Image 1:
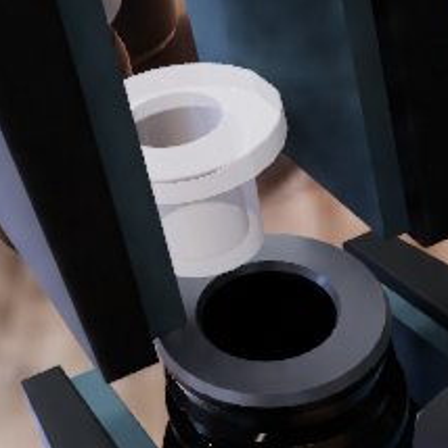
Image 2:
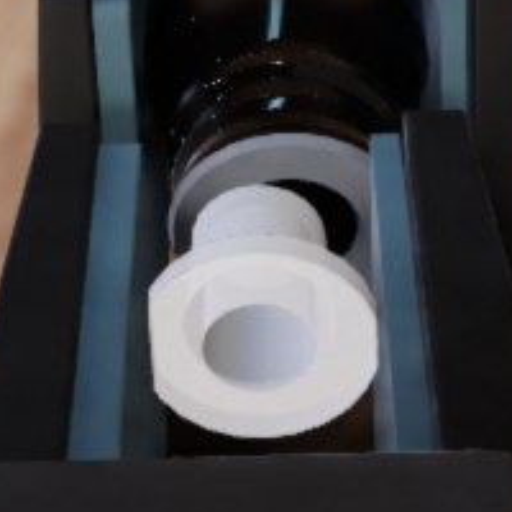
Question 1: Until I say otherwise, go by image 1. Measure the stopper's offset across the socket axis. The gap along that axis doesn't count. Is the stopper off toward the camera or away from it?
away
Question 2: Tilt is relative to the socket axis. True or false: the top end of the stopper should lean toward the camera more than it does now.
True
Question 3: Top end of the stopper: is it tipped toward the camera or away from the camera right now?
away
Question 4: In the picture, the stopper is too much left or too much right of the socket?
Too much left
